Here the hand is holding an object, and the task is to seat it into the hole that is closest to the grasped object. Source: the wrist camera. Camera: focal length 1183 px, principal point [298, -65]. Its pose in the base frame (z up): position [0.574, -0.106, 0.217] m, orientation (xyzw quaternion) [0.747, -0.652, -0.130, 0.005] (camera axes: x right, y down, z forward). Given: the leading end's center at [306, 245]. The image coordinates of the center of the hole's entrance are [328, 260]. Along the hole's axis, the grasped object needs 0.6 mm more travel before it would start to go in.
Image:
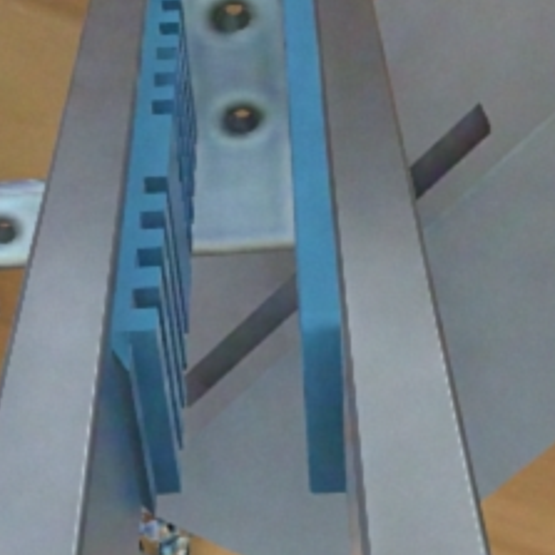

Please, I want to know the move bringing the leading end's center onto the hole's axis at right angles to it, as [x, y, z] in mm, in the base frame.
[0.7, -2.9, 4.1]

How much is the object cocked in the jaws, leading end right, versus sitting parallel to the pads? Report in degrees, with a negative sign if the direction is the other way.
+45

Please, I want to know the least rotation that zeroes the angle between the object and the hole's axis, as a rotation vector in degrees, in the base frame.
[0, 0, 0]

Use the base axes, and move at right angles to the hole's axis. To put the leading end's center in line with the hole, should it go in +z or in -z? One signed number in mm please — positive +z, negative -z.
+4

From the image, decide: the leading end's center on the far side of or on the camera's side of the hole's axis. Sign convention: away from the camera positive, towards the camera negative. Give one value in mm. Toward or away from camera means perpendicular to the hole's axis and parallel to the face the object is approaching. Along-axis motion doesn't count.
+5

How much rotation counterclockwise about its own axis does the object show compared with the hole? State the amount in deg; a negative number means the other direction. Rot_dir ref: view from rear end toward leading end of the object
-7

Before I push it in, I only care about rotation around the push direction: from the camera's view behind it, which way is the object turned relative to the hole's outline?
Clockwise

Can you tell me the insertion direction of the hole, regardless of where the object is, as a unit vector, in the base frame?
[-0.54, -0.73, -0.42]
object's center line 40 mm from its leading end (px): [42, 83]
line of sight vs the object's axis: 58°
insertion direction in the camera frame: [0.73, 0.56, 0.40]
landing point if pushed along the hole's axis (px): [310, 247]
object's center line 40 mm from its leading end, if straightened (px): [43, 80]
